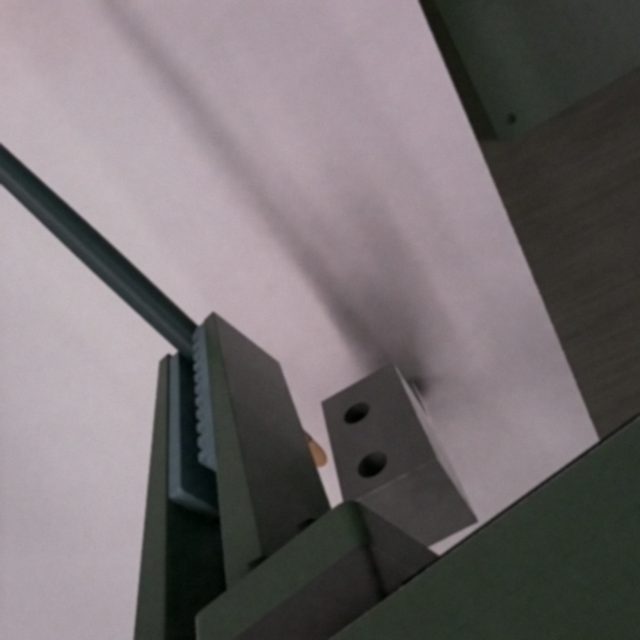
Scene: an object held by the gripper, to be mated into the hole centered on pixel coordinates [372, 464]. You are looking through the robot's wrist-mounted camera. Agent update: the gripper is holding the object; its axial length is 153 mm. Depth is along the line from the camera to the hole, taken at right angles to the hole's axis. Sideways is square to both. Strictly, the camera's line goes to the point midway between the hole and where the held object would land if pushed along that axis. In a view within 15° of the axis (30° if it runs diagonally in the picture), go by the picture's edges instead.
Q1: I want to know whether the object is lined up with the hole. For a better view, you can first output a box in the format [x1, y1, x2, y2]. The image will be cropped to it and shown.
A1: [290, 420, 420, 550]
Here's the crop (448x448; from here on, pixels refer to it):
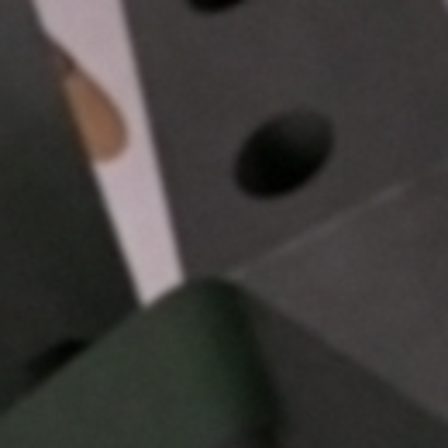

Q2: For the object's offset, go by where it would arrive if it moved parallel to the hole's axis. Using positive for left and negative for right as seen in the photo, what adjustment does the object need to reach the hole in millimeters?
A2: -10.5 mm

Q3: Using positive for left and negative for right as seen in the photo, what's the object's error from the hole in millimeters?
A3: +10.5 mm

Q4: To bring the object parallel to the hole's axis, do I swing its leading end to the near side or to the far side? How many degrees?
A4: 13.6° to the far side

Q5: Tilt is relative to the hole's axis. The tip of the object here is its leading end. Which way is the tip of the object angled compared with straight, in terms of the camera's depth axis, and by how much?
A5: Toward the camera, 13.6°

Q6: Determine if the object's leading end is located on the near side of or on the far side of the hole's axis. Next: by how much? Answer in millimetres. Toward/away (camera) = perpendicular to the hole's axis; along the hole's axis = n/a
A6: 1.7 mm to the near side

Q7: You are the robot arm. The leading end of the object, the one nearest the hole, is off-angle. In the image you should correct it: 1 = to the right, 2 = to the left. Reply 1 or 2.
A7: 2

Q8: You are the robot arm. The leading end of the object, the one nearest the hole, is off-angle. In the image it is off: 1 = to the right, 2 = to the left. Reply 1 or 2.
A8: 1
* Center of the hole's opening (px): (283, 153)
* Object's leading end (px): (119, 157)
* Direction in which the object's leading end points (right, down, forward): [0.67, 0.69, 0.26]
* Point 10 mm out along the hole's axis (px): (226, 78)

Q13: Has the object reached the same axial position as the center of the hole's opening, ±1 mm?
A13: No
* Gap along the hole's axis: 12.2 mm
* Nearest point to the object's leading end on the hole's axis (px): (213, 60)
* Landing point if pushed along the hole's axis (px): (194, 248)
